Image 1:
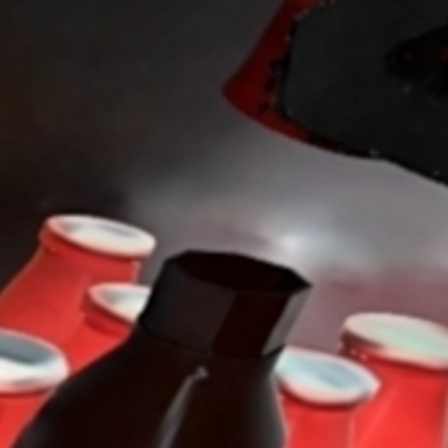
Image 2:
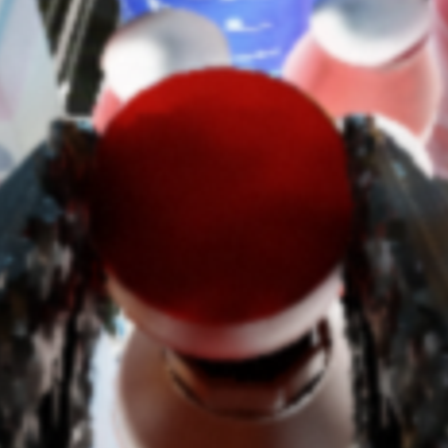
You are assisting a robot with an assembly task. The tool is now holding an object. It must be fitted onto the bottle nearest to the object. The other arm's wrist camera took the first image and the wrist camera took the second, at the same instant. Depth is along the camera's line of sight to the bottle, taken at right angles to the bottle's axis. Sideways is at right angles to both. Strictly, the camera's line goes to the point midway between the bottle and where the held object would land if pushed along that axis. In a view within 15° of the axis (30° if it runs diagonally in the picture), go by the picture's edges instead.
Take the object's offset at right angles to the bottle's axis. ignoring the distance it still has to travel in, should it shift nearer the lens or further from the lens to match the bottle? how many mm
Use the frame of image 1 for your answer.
further from the lens, 2 mm
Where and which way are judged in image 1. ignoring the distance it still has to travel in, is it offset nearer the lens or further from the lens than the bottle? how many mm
nearer the lens, 2 mm
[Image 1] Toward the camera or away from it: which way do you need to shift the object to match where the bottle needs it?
Away
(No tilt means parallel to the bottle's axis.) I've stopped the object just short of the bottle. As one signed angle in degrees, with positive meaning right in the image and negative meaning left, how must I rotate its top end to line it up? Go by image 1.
-10°
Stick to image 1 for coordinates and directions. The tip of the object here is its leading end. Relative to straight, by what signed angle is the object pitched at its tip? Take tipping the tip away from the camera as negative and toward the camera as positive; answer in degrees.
-2°
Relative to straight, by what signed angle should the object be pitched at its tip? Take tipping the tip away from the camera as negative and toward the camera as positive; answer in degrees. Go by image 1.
+2°
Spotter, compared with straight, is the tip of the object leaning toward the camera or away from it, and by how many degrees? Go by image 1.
Away from the camera, 2°
